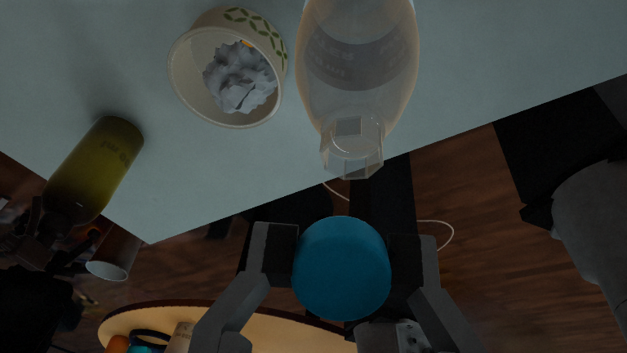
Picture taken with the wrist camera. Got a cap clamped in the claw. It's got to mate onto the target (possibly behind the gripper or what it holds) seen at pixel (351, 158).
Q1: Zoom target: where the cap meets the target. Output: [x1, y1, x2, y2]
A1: [200, 60, 490, 350]
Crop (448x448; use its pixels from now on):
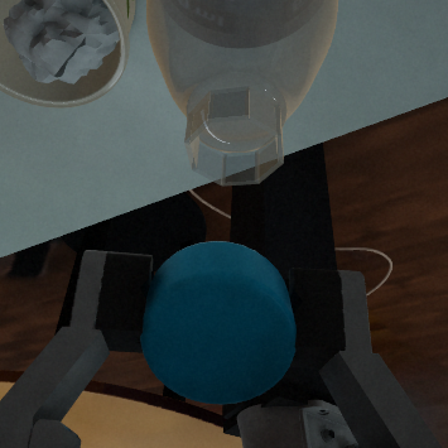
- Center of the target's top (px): x=234, y=152
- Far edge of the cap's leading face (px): x=216, y=359
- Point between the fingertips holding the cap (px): x=220, y=265
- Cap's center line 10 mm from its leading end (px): x=217, y=328
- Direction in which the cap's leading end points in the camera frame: [0.06, -0.35, 0.93]
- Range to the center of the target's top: 14.2 cm
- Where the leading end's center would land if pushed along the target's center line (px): x=224, y=179

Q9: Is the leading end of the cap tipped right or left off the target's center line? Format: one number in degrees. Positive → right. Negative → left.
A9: -2

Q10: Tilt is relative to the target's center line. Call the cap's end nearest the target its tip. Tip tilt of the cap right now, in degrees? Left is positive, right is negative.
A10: +2°

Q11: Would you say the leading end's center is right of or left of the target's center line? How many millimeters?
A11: 2 mm left

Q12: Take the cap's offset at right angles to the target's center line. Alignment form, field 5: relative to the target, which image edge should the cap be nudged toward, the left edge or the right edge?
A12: Right edge

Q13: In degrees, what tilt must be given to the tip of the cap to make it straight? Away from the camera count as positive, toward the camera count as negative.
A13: -26°

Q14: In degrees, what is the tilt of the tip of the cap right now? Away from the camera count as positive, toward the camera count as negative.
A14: +26°

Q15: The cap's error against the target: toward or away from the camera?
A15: Away
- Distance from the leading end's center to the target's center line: 10 mm
